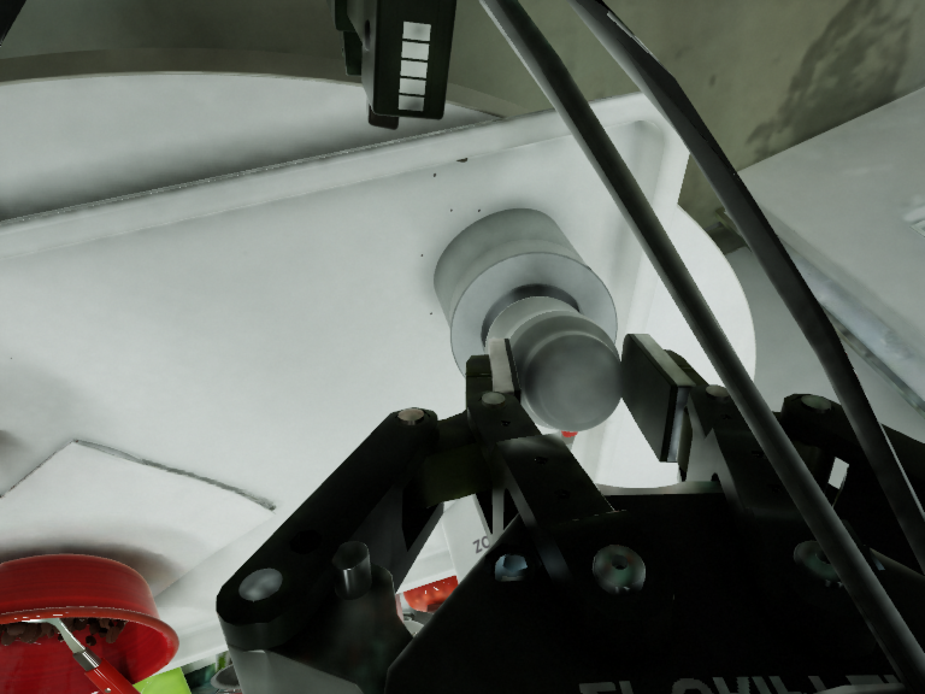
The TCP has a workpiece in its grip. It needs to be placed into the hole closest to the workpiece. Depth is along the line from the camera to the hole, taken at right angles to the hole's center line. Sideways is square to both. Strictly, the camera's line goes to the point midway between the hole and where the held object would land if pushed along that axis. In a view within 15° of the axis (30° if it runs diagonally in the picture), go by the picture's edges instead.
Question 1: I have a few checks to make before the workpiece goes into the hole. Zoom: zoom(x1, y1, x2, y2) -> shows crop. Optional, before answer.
zoom(340, 210, 700, 570)
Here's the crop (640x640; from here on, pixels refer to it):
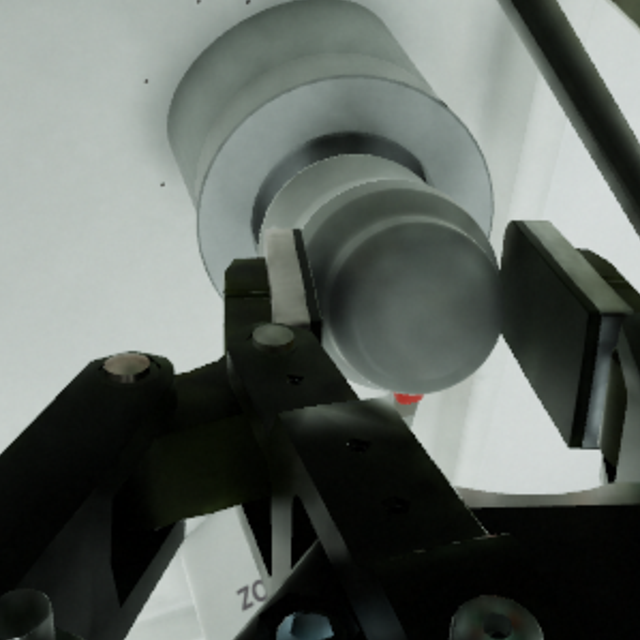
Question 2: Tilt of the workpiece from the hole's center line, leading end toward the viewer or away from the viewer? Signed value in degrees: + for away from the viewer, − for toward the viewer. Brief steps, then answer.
If it were straight, the workpiece would be seen about 25° from end-on
It's seen about 12° from end-on
Its tail end leans 25 - 12 = 13° toward the viewer, so its leading end points away from the viewer
Answer: 13
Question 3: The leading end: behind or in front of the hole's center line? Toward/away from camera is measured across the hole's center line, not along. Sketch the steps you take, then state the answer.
Leading end at (353, 249), hole at (345, 222)
Gap along the axis ≈ 25.4 mm
Pushed straight in, it lands at (337, 211)
Its miss has a component of 13.9 px toward the viewer
Scale that way ≈ 3.61 px/mm
Offset = 13.9 / 3.61 = 3.9 mm
Answer: In front
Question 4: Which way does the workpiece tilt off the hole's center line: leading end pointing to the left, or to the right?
Left
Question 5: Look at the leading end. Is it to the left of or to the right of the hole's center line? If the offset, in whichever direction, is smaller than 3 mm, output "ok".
ok
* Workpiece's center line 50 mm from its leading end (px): (396, 290)
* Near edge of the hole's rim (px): (311, 139)
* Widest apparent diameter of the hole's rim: 190 px
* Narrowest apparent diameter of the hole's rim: 173 px
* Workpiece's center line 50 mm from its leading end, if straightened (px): (396, 355)
